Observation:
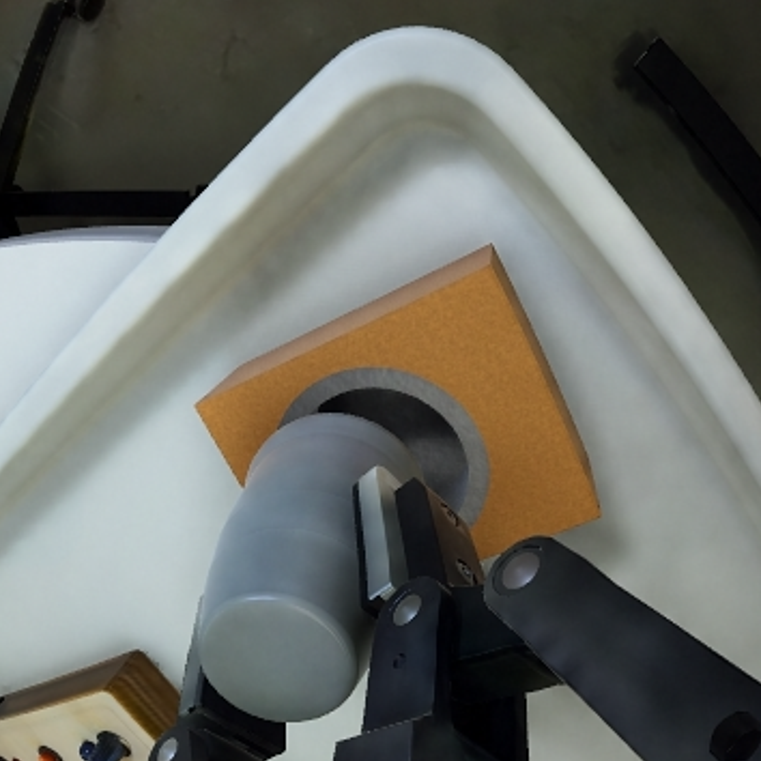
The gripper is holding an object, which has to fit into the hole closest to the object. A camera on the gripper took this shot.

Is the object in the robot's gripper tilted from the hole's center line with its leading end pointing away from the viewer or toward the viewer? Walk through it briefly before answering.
Leading end at (335, 498)
50 mm back along its center line: (298, 601)
If it were straight, that would be at (275, 619)
The difference has a component of 24.2 px toward the viewer
At about 3.78 px/mm, that's 24.2 / 3.78 = 6.4 mm
Its tail end leans asin(6.4 / 50) = 7° that way, so its leading end points away from the viewer
Final answer: Away

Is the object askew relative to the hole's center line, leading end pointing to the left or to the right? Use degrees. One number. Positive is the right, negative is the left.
-3

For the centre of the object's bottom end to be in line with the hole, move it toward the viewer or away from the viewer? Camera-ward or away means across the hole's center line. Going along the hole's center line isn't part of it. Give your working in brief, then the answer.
Leading end at (335, 498), hole at (378, 473)
Gap along the axis ≈ 8.1 mm
Pushed straight in, it lands at (342, 484)
Its miss has a component of 24.5 px away from the viewer
Scale that way ≈ 3.29 px/mm
Offset = 24.5 / 3.29 = 7.4 mm
Final answer: Toward

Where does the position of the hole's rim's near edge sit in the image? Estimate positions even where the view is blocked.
(412, 395)

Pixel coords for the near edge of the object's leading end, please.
(369, 418)

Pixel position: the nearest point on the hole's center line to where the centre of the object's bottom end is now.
(372, 487)
